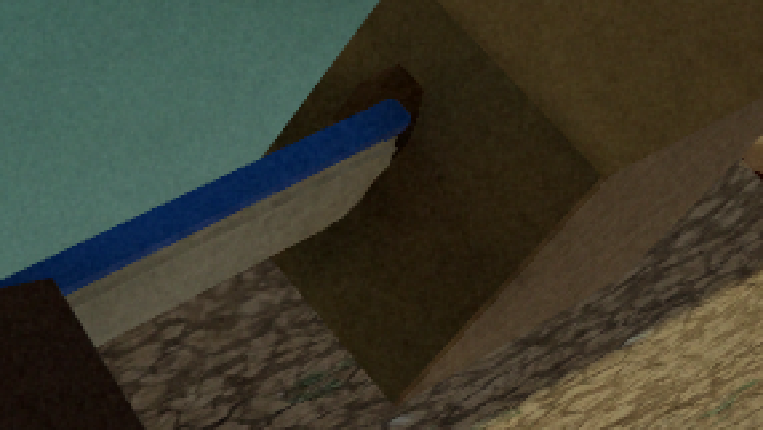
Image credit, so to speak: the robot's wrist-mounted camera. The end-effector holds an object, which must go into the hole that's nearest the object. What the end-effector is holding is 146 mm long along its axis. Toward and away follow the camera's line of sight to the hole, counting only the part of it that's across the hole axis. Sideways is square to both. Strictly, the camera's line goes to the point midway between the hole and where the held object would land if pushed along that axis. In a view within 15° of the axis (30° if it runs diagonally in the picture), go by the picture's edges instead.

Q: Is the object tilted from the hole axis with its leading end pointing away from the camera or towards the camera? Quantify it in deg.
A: 1° away
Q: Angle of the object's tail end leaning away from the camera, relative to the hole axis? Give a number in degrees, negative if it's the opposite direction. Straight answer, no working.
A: -1
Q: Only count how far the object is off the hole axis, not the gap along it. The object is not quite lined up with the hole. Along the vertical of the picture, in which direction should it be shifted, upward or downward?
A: Upward
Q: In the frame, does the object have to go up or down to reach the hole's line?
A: It has to go up in the frame.
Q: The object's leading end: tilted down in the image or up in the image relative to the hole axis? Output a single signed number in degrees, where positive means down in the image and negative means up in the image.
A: -1
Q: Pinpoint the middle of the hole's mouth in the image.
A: (366, 133)
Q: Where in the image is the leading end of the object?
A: (371, 154)
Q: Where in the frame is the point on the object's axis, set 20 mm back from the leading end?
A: (215, 230)
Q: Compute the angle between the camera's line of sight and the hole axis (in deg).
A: 40
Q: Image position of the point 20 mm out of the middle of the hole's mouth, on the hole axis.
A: (206, 201)
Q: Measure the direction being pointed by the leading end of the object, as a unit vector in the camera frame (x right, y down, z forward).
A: [0.72, -0.21, 0.66]
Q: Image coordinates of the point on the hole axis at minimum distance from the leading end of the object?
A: (360, 135)
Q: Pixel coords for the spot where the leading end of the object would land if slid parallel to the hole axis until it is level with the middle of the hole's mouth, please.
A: (377, 151)
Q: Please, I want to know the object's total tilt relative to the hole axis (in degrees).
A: 2
